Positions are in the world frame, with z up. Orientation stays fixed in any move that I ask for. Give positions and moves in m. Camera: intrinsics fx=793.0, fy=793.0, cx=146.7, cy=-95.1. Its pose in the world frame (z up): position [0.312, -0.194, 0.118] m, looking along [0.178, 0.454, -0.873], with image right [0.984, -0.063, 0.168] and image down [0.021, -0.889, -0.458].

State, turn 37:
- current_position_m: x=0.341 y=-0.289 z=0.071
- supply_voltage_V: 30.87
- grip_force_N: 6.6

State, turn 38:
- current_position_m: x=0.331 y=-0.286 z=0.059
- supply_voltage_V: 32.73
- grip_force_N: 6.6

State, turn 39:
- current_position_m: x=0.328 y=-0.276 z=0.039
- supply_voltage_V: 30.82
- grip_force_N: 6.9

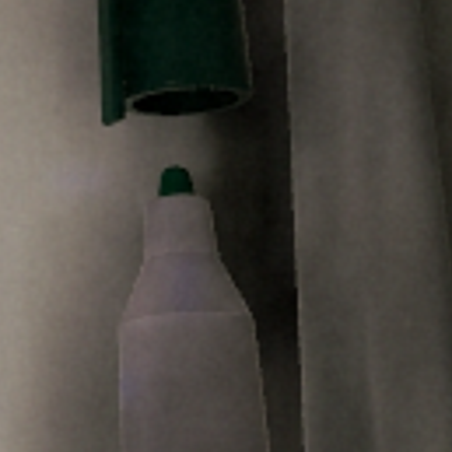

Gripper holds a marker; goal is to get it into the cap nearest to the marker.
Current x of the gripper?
0.328 m
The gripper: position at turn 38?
x=0.331 y=-0.286 z=0.059
